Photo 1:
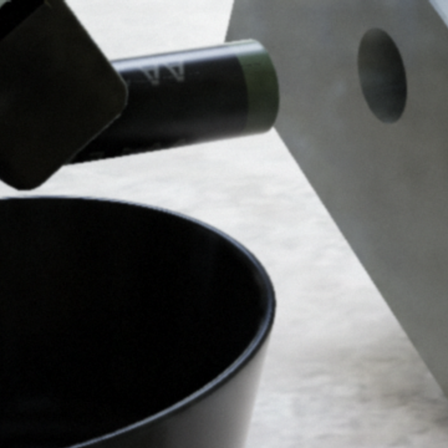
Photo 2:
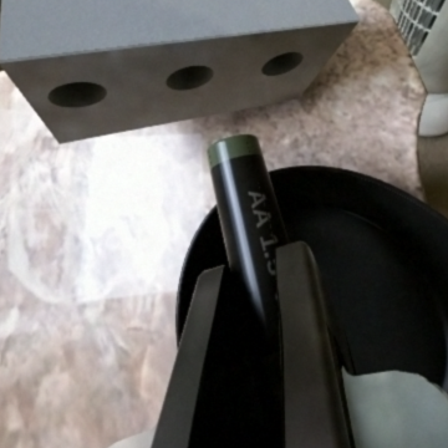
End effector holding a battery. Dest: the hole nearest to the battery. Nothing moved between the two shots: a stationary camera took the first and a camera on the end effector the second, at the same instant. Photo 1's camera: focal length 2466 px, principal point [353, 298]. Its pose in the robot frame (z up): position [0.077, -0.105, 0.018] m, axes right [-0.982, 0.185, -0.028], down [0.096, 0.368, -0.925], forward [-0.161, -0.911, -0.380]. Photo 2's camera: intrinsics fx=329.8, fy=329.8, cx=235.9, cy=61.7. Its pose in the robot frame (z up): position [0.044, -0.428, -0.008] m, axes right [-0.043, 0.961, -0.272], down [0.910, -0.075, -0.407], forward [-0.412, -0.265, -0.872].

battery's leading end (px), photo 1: [266, 85]
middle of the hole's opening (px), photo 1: [381, 75]
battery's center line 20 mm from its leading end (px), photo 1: [143, 103]
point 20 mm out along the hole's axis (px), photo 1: [269, 98]
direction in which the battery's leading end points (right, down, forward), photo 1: [0.88, -0.17, 0.45]
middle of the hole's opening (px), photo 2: [190, 78]
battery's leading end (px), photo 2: [230, 140]
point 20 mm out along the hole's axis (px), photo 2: [204, 138]
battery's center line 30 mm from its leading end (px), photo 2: [263, 269]
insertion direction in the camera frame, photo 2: [-0.28, -0.84, 0.48]
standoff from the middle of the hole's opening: 24.8 mm
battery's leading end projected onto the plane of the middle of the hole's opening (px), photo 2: [208, 62]
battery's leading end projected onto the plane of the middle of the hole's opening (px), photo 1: [408, 57]

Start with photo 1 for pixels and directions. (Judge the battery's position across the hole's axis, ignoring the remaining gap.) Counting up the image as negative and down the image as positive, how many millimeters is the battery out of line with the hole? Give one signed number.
-2.0 mm

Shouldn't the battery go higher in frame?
No

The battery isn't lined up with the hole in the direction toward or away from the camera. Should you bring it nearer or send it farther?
Farther

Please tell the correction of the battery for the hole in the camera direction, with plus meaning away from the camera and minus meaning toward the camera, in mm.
+9.6 mm

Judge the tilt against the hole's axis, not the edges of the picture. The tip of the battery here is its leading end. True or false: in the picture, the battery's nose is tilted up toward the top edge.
False

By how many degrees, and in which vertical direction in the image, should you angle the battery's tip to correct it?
2.3° up
